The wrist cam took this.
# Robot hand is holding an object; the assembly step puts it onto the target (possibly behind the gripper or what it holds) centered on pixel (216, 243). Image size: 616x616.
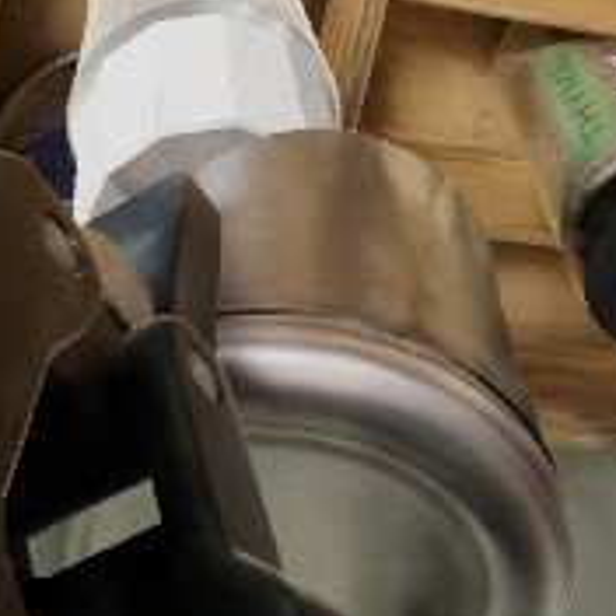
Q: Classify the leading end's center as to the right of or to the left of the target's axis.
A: right
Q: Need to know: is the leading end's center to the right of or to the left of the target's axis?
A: right
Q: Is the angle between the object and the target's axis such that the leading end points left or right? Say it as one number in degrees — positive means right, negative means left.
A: +11
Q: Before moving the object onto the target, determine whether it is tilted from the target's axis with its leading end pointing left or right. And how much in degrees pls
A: 11° right
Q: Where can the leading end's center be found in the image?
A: (325, 274)
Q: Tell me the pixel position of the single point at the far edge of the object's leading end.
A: (340, 404)
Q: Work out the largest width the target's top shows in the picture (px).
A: 282
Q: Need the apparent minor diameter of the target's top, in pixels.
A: 233
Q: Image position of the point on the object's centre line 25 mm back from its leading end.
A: (309, 384)
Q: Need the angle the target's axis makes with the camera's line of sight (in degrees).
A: 34
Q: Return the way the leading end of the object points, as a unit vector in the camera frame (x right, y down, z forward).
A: [0.12, -0.53, 0.84]
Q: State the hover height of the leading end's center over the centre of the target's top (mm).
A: 11.6
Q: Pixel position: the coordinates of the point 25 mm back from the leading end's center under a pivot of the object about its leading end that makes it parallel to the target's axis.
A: (348, 385)
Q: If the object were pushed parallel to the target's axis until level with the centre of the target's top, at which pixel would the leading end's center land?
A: (315, 230)
